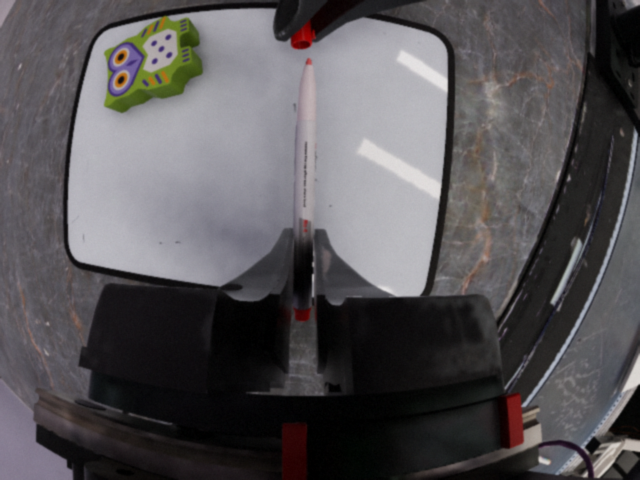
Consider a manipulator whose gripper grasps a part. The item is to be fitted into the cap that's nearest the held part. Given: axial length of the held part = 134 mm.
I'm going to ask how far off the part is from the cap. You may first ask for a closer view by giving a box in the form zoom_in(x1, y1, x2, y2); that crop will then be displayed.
zoom_in(250, 10, 350, 110)
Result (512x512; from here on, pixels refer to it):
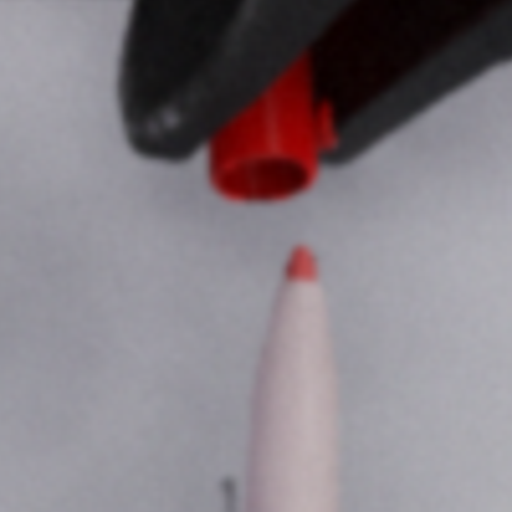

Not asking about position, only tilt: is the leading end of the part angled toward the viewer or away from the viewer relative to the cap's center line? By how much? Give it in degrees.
4.0 degrees toward

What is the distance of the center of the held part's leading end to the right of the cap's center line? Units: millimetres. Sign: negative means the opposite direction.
3.2

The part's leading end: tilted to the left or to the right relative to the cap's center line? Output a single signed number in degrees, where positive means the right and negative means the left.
6.2

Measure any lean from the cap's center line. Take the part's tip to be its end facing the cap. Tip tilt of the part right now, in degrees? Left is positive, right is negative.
-6.2°

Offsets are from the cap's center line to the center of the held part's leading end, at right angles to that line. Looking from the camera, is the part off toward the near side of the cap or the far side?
Near side

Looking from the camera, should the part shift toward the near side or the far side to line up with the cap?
Far side
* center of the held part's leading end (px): (302, 247)
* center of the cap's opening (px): (264, 179)
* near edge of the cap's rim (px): (261, 158)
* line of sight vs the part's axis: 67.8 degrees
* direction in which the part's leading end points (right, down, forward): [0.03, -0.97, -0.25]
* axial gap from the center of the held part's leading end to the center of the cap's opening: 10.2 mm
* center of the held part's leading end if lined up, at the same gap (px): (270, 266)
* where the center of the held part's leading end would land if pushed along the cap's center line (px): (295, 158)
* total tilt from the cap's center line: 7.4 degrees
